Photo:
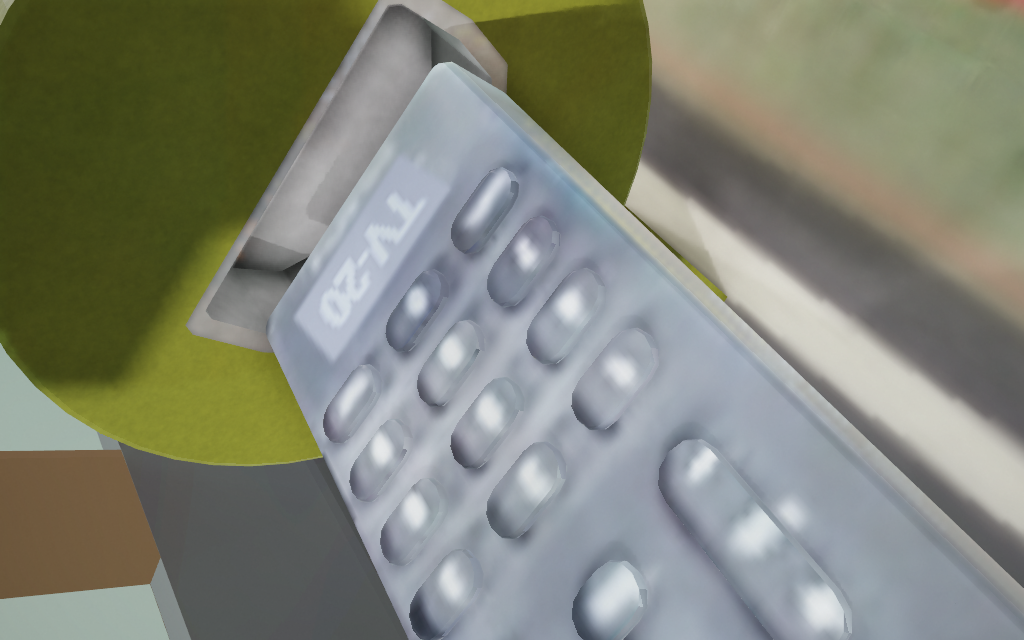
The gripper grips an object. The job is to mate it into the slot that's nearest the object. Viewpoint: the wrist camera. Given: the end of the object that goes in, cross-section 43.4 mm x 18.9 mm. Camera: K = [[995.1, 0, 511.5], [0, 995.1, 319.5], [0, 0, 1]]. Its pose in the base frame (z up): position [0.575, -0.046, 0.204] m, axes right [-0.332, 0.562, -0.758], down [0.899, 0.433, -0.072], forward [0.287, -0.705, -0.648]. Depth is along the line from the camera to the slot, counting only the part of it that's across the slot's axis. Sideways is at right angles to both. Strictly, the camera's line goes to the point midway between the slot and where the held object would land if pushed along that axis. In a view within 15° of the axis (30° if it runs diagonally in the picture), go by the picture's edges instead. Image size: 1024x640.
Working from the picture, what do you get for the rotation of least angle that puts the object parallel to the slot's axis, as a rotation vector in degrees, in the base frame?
[-3, 0, 2]

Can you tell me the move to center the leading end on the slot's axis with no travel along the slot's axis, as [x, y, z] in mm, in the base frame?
[0.3, 0.0, 2.6]

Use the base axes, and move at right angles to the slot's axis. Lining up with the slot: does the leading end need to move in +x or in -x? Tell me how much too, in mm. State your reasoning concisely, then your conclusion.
Move right ≈ -1.6 mm, along [-0.83, 0.13, -0.54]
Move away from the camera ≈ -2.0 mm, along [0.54, -0.08, -0.84]
x: -1.6 × -0.83 + -2.0 × 0.54 = 0.2 mm
Answer: 0.2 mm +x

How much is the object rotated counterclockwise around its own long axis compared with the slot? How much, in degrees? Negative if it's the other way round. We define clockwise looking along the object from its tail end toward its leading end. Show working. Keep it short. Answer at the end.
Across its leading end, its midline runs from x=318, y=346 to x=496, y=86
Matched to the slot, that would run from x=318, y=346 to x=497, y=86
So it's rolled about 0°
Answer: 0

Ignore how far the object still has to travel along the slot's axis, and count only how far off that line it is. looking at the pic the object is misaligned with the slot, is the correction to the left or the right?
to the left

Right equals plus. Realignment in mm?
-1.6 mm

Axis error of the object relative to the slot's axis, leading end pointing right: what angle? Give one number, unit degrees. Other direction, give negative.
4

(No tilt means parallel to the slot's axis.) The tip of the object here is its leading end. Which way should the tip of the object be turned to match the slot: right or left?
Left

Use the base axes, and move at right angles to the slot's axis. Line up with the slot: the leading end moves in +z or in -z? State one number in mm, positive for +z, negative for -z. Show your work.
Move right ≈ -1.6 mm, along [-0.83, 0.13, -0.54]
Move away from the camera ≈ -2.0 mm, along [0.54, -0.08, -0.84]
z: -1.6 × -0.54 + -2.0 × -0.84 = 2.5 mm
Answer: 2.5

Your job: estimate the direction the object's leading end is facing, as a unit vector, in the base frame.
[-0.19, -0.98, -0.06]

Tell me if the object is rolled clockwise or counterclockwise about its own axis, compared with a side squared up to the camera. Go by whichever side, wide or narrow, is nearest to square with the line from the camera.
counterclockwise

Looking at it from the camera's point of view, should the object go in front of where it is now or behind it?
front

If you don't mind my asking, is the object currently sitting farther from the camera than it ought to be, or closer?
farther
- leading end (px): x=403, y=222
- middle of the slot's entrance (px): x=363, y=195
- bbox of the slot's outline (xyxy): [208, 7, 490, 336]
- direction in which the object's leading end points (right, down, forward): [-0.44, -0.59, 0.67]
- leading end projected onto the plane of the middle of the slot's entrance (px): x=380, y=196
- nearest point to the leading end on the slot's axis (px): x=386, y=221
